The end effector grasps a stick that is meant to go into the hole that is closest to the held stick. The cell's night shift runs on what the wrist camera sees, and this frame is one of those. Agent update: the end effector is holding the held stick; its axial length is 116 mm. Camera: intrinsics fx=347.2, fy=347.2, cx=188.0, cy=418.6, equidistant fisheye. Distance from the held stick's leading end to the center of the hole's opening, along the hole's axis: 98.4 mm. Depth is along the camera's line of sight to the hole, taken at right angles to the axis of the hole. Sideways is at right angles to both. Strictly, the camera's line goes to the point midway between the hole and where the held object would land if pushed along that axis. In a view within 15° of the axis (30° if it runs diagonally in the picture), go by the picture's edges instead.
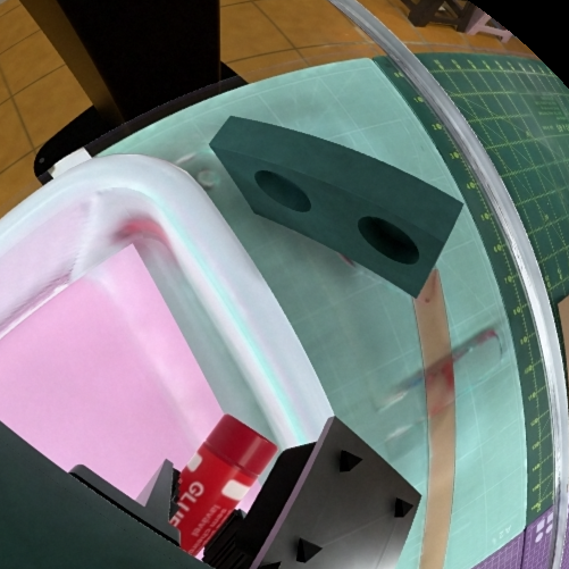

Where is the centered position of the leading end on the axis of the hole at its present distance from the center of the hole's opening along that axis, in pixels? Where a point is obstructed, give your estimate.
(263, 437)

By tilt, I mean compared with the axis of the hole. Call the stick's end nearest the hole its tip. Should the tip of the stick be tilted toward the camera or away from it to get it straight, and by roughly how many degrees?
Toward the camera, 13.3°

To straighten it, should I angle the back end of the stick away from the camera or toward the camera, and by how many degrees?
Away from the camera, 13.3 degrees

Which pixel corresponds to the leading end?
(252, 430)

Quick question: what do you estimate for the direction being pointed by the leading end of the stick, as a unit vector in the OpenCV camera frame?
[0.55, -0.84, -0.06]

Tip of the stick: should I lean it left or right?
Right.

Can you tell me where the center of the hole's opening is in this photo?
(388, 241)

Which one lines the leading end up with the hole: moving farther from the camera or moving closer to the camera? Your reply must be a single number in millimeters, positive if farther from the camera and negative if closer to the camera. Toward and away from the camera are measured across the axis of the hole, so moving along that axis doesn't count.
0

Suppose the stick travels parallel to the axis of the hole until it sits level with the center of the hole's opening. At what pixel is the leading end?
(377, 234)

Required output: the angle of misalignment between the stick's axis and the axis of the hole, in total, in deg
13.4°
